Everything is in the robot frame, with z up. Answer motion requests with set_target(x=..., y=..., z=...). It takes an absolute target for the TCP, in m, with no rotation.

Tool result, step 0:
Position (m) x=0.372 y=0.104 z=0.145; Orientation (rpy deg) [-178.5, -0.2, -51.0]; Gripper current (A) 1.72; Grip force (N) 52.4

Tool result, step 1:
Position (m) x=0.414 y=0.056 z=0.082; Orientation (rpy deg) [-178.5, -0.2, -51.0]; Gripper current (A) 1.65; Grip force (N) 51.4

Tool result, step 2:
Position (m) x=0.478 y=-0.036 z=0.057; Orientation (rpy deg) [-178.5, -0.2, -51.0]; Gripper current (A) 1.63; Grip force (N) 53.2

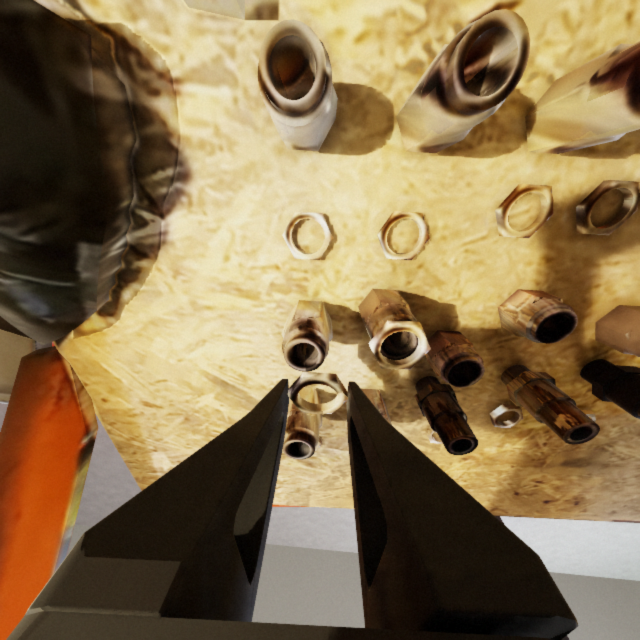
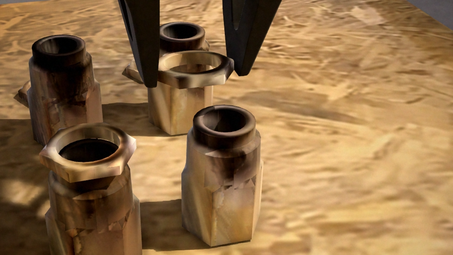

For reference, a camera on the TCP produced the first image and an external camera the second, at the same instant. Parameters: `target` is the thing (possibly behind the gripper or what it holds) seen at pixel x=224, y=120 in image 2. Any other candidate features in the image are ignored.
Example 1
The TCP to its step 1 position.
set_target(x=0.414, y=0.056, z=0.082)
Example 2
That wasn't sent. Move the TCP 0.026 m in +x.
set_target(x=0.504, y=-0.036, z=0.057)
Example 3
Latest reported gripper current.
1.63 A
